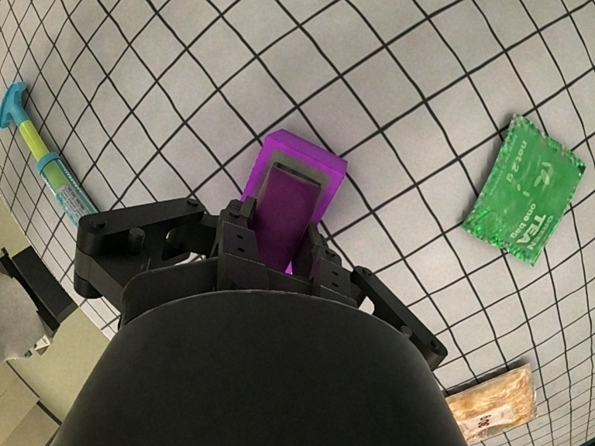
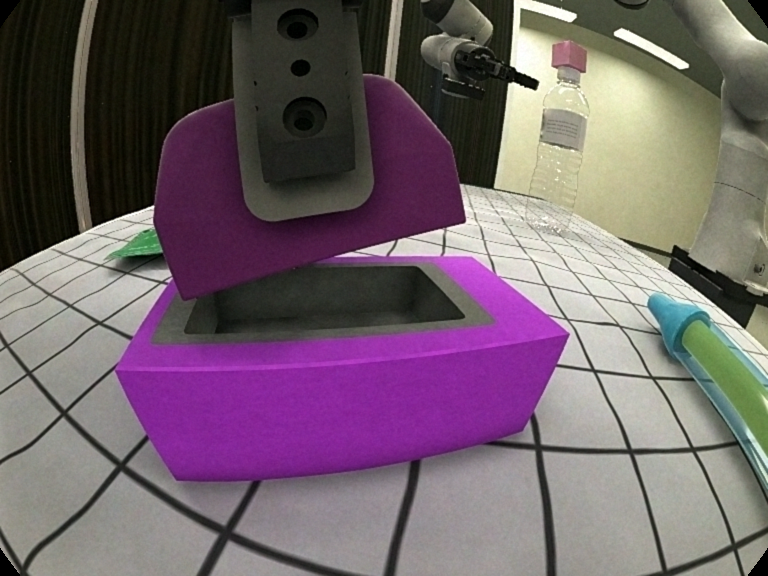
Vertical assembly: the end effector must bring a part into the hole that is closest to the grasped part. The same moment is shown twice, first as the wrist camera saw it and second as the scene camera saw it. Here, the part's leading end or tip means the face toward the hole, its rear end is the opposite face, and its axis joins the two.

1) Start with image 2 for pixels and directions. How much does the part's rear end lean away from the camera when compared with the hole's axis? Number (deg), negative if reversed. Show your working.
If it were straight, the part would be seen about 71° from end-on
It's seen about 81° from end-on
Its rear end leans 81 - 71 = 10° farther from the camera, so its leading end points closer to the camera
Final answer: 10

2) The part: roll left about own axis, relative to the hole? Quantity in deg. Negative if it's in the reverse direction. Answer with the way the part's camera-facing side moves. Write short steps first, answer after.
Across its leading end, its midline runs from (199, 284) to (439, 217)
Matched to the hole, that would run from (200, 284) to (439, 217)
So it's rolled about 1° right
Final answer: -1

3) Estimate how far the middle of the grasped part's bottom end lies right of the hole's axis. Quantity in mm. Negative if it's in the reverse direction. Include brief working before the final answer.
Leading end at (320, 247), hole at (323, 292)
Gap along the axis ≈ 11.9 mm
Pushed straight in, it lands at (319, 292)
Its miss has a component of 3.6 px left
Scale that way ≈ 3.95 px/mm
Offset = 3.6 / 3.95 = 0.9 mm
Final answer: -0.9
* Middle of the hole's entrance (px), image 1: (278, 215)
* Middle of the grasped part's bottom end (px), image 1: (274, 221)
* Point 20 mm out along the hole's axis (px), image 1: (270, 227)
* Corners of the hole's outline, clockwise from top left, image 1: (274, 160), (322, 184), (281, 263), (240, 241)
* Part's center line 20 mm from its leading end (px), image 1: (275, 230)
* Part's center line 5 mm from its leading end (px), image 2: (315, 227)
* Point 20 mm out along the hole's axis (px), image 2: (325, 214)
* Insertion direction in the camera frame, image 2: [-0.09, 0.90, 0.43]
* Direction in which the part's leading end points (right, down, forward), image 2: [0.21, 0.92, 0.32]
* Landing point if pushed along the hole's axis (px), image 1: (279, 214)

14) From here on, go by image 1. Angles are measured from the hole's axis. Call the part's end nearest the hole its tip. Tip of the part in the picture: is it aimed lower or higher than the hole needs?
lower
